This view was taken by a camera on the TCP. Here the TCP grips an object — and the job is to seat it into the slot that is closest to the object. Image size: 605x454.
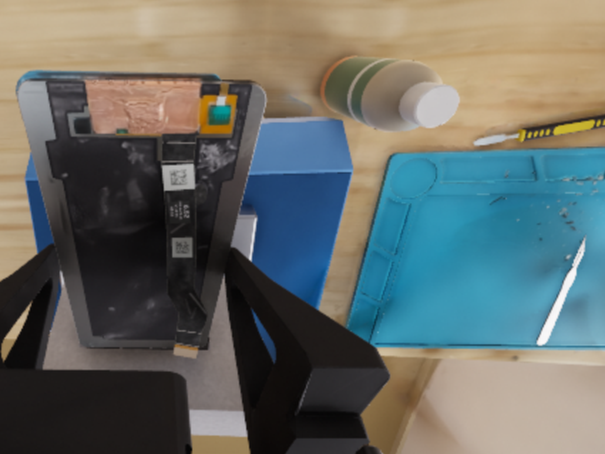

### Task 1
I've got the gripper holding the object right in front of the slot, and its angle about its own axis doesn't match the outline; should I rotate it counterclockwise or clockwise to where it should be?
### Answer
Rotate it 2° clockwise.

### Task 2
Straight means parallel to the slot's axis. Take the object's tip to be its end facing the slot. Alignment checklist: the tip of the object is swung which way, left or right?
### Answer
left

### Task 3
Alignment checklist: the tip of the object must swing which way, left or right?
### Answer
right

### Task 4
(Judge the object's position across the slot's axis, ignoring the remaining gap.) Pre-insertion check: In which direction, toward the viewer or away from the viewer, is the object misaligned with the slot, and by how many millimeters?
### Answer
Toward the viewer, 5 mm

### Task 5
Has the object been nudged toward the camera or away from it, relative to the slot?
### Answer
Toward it

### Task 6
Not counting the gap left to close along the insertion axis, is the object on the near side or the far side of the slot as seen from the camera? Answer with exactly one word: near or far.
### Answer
near
